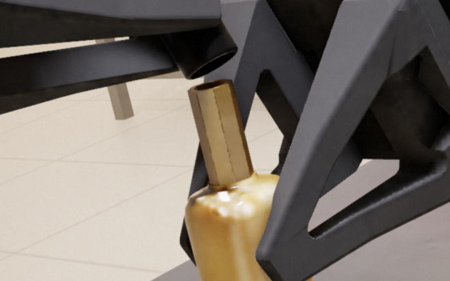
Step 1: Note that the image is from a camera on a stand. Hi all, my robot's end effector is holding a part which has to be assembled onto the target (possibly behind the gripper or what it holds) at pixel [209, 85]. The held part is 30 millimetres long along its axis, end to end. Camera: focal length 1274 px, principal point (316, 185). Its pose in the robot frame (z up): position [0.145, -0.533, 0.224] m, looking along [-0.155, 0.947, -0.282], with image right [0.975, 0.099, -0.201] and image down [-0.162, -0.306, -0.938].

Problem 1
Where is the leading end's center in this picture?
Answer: (212, 65)

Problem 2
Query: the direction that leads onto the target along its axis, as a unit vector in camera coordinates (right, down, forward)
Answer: [0.20, 0.94, 0.28]

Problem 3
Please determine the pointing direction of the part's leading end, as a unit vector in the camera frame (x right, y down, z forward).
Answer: [0.51, 0.86, -0.06]

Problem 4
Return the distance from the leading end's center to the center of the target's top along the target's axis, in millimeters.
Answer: 5

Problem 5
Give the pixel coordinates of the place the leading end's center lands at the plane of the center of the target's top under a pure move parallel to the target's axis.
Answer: (217, 83)

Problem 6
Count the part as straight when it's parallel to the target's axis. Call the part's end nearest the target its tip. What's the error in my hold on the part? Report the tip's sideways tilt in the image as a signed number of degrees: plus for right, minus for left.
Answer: 17°

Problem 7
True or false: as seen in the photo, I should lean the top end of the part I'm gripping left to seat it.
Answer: False

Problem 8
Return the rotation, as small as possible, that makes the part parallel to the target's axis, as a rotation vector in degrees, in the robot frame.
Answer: [16, 21, 0]

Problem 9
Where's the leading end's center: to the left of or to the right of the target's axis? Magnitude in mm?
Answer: 2 mm right

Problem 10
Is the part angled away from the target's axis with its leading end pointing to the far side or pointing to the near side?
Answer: Near side

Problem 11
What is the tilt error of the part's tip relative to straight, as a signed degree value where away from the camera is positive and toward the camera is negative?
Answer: -21°

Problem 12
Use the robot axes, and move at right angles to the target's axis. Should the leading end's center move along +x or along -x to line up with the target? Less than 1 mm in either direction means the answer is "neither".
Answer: -x

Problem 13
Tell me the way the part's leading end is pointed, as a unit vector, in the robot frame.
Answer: [0.36, -0.27, -0.89]
